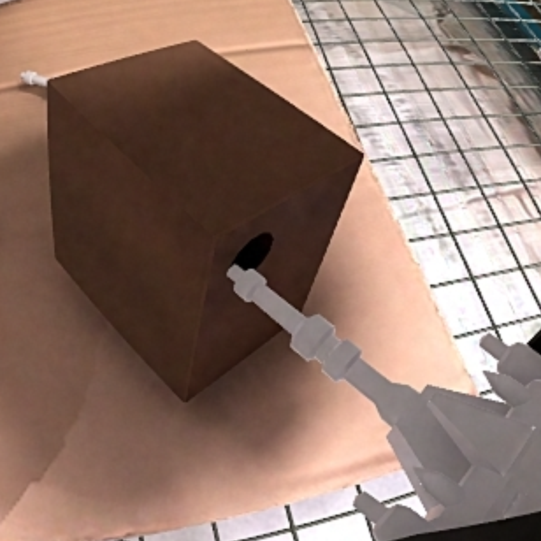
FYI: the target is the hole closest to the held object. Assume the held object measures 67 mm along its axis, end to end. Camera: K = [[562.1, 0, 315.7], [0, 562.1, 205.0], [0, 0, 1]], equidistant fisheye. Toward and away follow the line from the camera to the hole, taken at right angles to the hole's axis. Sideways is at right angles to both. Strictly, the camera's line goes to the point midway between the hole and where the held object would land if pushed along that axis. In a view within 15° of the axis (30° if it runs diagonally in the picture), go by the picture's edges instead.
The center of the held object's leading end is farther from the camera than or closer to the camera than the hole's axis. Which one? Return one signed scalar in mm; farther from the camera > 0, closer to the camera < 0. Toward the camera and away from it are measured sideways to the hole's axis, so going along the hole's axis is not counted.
-6.1
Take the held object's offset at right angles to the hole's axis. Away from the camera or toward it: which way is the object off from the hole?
toward
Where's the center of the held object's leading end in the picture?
x=232, y=270
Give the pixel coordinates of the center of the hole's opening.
x=251, y=257
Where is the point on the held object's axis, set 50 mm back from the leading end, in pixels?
x=507, y=486
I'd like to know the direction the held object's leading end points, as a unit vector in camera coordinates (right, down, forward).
[-0.76, -0.55, 0.35]
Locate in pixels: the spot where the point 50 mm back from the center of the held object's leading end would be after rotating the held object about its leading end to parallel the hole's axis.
x=501, y=494
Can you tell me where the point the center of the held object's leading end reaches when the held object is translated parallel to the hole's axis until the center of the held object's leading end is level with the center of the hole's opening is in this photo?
x=224, y=263
